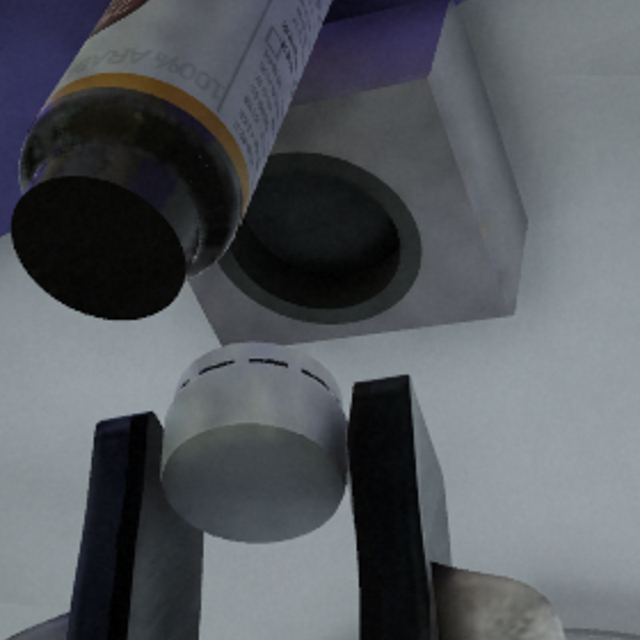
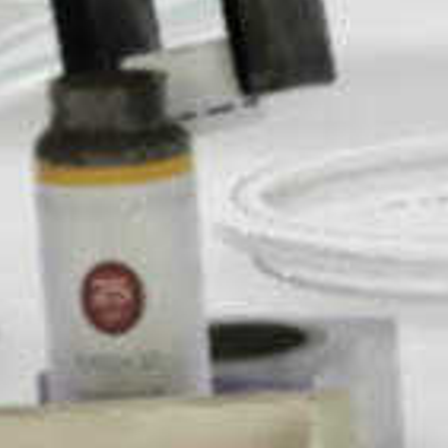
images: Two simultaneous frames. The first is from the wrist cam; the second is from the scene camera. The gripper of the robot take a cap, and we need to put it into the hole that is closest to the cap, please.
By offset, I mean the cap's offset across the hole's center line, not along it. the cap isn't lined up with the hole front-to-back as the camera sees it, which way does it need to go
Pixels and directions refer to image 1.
back, away from the camera
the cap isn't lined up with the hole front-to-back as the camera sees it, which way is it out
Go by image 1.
forward, toward the camera
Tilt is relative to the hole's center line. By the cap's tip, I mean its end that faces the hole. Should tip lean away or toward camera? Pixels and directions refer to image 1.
toward
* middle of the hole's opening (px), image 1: (312, 242)
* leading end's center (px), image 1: (258, 403)
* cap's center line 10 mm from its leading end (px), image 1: (254, 464)
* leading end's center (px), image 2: (204, 131)
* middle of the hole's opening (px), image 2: (230, 341)
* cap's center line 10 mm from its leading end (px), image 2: (191, 69)
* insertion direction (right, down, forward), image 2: [0.06, 0.97, 0.23]
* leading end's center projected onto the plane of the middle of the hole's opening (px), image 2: (217, 344)
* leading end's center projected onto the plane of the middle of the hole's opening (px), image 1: (316, 229)
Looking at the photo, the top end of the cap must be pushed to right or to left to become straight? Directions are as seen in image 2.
right
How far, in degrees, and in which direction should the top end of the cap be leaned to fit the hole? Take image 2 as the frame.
8° to the right
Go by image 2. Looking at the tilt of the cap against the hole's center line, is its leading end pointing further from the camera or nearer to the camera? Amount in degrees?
7° nearer
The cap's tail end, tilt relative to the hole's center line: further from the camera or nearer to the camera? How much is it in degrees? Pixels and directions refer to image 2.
7° further
